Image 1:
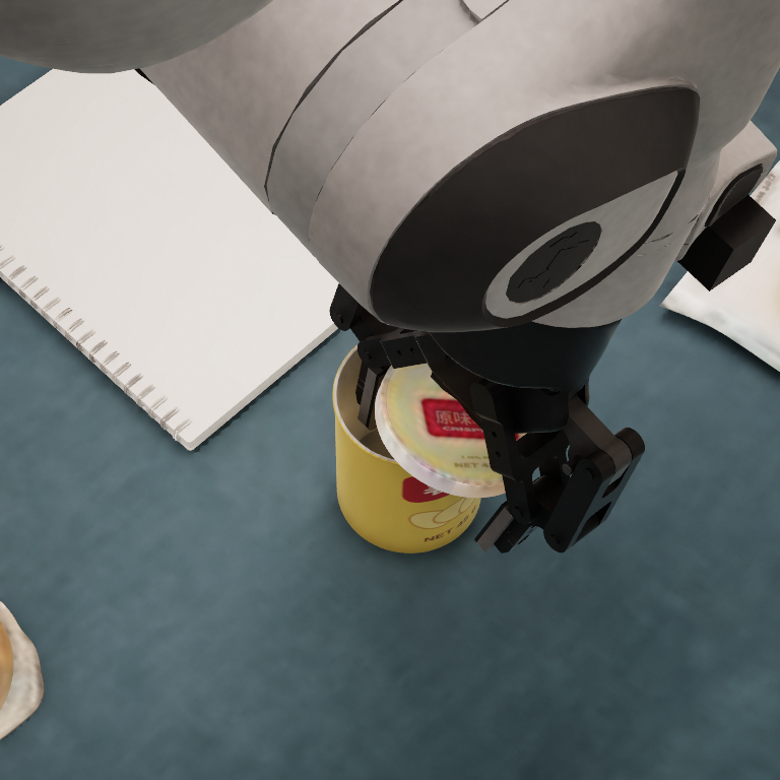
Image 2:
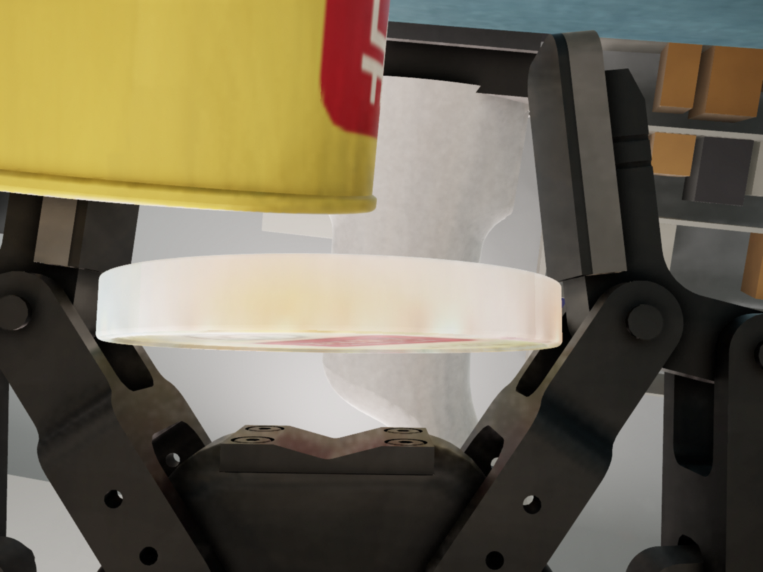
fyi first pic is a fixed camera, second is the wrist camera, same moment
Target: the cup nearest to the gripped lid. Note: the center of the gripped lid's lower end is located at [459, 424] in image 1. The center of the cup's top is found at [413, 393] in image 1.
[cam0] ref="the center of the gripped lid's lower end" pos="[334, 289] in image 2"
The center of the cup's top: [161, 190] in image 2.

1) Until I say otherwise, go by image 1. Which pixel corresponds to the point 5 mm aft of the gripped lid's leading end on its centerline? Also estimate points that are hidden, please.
[462, 417]
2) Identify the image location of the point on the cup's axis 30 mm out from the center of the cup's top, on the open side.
[415, 356]
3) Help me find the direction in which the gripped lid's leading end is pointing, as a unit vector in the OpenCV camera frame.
[-0.27, 0.59, 0.76]
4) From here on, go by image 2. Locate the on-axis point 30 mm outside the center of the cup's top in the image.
[151, 376]
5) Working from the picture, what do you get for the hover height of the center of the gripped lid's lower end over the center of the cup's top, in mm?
13.2 mm
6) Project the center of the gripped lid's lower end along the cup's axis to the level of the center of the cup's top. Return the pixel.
[341, 207]
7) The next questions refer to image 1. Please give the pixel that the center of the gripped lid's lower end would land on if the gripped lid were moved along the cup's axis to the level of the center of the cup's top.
[457, 440]
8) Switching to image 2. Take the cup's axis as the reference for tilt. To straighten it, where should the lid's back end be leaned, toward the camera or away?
It should be leaned away from the camera.
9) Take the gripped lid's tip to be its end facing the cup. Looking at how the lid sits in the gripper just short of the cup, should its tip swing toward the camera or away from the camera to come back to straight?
Its tip should swing 16.5° toward the camera.
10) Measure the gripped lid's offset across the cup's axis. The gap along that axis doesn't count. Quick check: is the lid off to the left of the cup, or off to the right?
It's off to the right.
